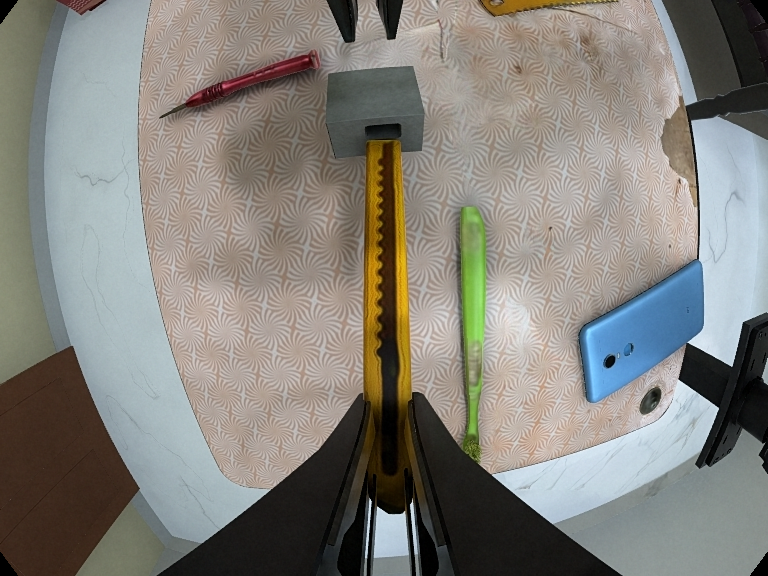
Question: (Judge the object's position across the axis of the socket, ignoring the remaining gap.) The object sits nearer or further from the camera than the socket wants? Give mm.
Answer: Further, 5.4 mm.

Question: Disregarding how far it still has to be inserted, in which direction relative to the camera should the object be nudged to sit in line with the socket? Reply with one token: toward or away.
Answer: toward

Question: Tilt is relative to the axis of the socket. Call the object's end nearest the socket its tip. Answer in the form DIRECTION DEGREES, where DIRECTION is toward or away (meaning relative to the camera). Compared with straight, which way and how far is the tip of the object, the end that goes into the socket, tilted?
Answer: away 3

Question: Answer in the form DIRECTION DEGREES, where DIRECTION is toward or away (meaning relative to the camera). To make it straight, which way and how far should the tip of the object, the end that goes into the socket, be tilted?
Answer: toward 3

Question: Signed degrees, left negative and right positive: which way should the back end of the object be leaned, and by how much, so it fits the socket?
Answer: +3°

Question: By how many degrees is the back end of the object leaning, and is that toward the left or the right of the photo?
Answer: 3°, toward the left.

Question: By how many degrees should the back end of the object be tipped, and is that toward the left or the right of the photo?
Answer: 3°, toward the right.
